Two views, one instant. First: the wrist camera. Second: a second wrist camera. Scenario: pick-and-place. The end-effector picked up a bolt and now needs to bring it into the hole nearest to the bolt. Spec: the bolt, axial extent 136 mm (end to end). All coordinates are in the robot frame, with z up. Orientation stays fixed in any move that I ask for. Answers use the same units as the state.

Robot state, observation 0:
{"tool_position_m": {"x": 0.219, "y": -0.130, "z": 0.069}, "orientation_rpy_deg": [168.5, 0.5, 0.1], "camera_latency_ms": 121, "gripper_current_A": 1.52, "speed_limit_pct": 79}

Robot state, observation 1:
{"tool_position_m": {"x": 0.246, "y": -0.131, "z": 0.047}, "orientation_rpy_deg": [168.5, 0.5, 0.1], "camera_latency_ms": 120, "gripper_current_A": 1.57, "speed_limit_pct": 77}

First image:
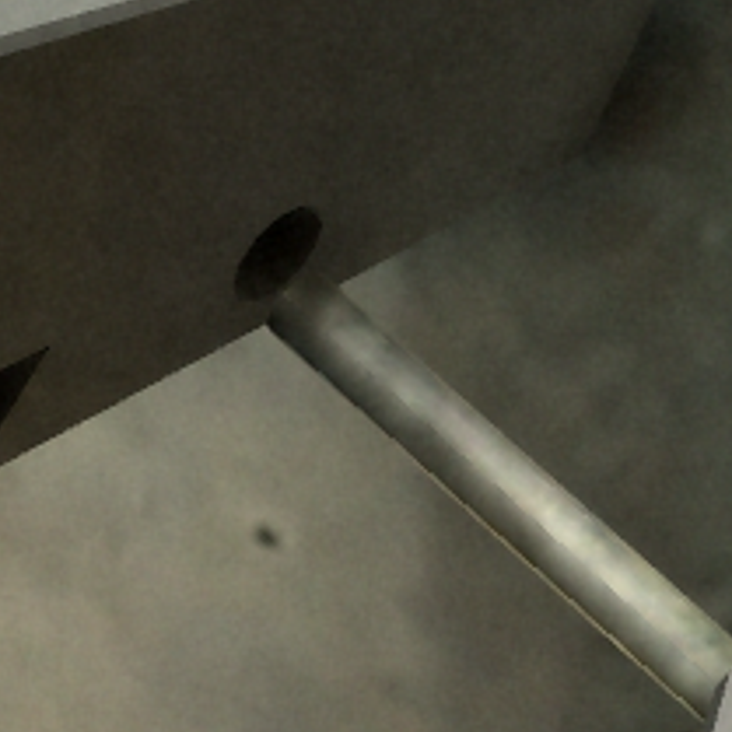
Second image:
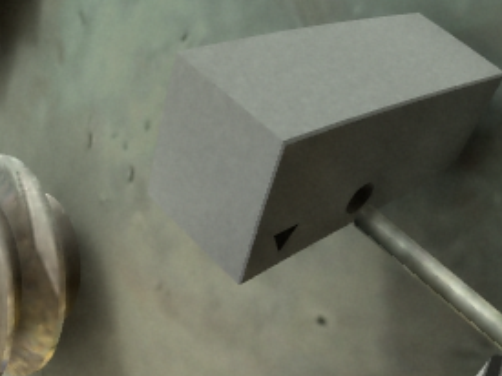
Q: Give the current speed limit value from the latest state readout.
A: 77%
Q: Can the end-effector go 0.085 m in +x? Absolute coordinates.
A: {"x": 0.331, "y": -0.131, "z": 0.047}
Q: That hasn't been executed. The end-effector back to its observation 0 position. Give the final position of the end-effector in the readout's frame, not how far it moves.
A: {"x": 0.219, "y": -0.130, "z": 0.069}
